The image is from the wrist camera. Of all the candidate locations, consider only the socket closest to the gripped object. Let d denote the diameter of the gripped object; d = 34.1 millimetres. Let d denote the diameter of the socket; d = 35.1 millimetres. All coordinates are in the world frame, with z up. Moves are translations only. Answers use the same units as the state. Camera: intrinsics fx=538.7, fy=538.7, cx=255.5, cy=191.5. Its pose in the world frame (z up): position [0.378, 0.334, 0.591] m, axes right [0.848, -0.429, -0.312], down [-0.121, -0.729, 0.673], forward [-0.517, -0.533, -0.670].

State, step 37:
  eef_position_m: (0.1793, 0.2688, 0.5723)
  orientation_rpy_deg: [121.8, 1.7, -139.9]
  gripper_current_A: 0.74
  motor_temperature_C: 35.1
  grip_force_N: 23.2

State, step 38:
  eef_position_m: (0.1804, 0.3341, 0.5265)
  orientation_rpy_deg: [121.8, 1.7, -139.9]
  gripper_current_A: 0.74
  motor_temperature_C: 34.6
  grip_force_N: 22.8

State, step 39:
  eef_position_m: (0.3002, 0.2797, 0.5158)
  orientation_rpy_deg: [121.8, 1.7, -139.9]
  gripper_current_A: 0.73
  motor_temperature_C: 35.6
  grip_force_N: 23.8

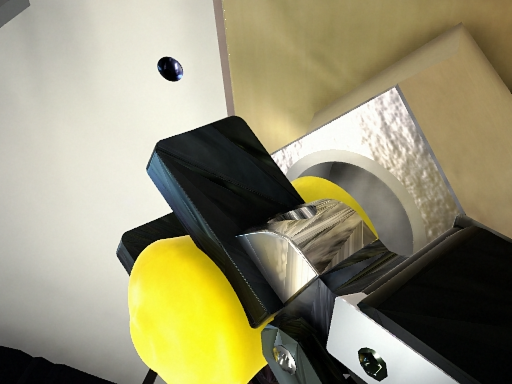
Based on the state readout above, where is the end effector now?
(0.3002, 0.2797, 0.5158)
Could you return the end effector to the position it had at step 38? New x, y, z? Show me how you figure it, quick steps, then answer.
Now at (0.3002, 0.2797, 0.5158)
Move by (-0.1198, 0.0544, 0.0107)
x: 0.3002 - 0.1198 = 0.1804
y: 0.2797 + 0.0544 = 0.3341
z: 0.5158 + 0.0107 = 0.5265
So: (0.1804, 0.3341, 0.5265)
